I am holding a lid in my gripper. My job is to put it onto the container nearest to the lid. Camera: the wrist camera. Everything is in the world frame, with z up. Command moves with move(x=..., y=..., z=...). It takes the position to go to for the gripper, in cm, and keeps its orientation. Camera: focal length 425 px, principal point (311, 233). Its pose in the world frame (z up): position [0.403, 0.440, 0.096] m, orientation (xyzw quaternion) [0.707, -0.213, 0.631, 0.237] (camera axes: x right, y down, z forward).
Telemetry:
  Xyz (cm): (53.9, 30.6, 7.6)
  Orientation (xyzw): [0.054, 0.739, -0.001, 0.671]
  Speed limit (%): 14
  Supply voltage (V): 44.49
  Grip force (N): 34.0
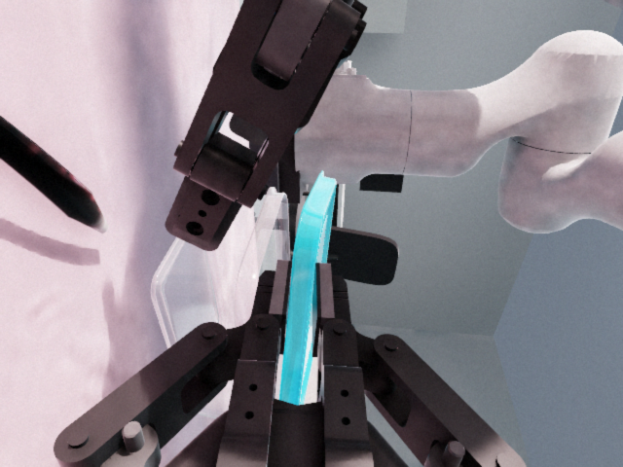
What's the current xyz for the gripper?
(53.9, 30.6, 7.6)
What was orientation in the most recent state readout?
[0.054, 0.739, -0.001, 0.671]
